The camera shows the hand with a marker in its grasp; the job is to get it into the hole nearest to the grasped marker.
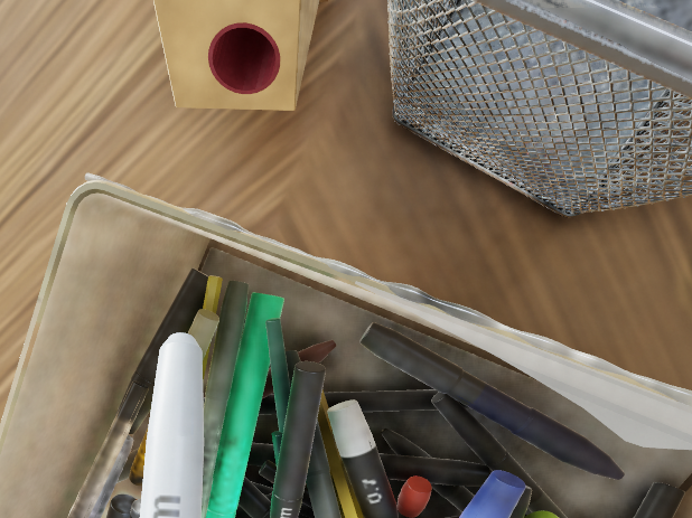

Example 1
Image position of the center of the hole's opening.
(243, 61)

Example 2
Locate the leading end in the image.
(181, 337)

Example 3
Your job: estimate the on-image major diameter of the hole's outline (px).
65

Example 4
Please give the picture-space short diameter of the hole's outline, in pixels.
61

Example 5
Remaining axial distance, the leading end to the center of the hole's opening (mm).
79.9 mm

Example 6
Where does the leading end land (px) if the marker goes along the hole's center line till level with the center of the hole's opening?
(257, 35)

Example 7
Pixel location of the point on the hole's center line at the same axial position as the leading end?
(170, 347)

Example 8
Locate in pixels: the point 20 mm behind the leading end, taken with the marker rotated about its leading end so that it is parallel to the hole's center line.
(158, 430)

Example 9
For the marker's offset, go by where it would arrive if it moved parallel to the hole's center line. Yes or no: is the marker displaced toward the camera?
Yes

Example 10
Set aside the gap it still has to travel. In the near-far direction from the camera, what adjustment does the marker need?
Move it farther from the camera.

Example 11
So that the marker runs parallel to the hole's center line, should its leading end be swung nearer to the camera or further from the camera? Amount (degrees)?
1 deg nearer

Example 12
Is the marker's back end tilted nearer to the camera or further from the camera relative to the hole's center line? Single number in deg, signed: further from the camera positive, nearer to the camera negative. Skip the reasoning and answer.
-1

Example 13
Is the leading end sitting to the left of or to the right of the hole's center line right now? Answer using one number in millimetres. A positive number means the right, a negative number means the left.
1.8

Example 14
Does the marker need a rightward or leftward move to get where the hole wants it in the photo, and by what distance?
Leftward, 1.8 mm

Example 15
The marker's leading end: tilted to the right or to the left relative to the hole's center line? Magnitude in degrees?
10 deg left
